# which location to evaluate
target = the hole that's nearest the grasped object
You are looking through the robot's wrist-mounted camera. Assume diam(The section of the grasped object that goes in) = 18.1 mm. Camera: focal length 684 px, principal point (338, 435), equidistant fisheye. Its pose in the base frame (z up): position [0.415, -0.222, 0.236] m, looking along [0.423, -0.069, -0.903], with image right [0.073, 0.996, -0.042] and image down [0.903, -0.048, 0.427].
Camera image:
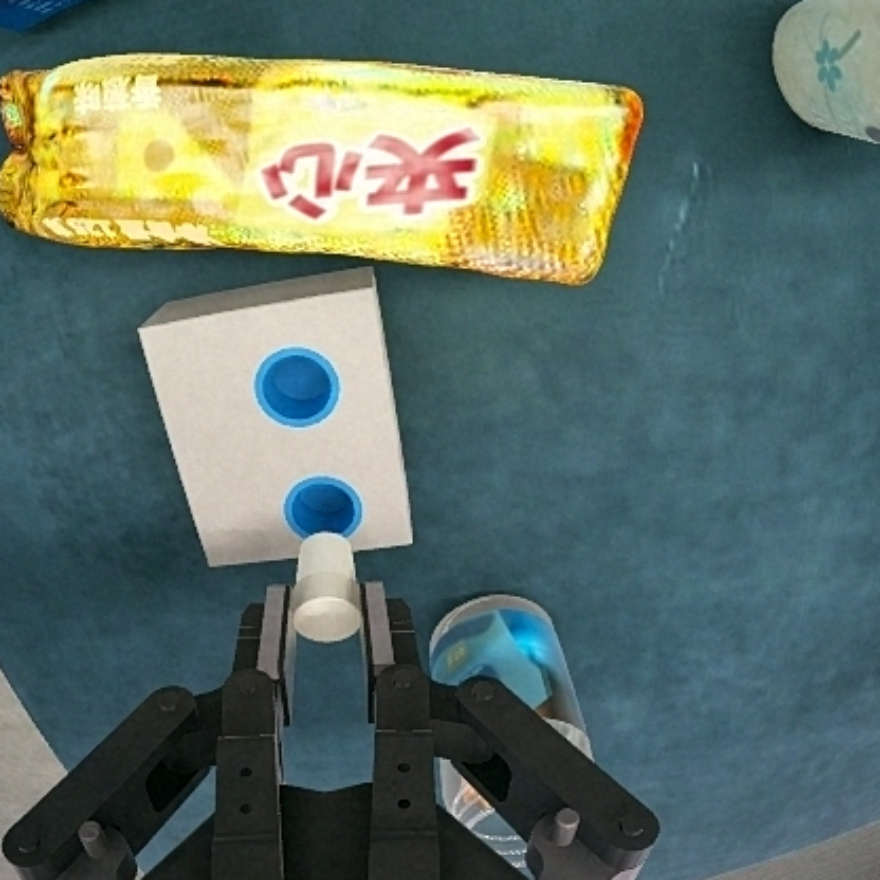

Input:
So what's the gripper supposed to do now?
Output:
Swing the grasped object's tail end 5° to the left and 10° toward the viewer, pivoting on its leading end. Move the grasped object 2.3 mm to the left and 2.0 mm away from the viewer. Then guide it straight in.
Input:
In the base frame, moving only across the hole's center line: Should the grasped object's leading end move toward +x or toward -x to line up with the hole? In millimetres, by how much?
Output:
1.5 mm +x
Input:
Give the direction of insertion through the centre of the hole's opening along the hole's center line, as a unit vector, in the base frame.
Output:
[0.00, 0.00, -1.00]
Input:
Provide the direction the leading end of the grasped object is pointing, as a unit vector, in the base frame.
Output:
[-0.18, -0.06, -0.98]
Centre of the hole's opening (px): (323, 510)
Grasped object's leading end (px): (325, 549)
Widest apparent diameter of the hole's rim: 63 px
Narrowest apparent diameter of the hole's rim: 54 px
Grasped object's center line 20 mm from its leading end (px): (326, 596)
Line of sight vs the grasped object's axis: 45°
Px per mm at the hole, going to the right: 2.8
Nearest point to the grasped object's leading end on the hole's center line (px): (318, 553)
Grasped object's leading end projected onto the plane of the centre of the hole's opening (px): (329, 507)
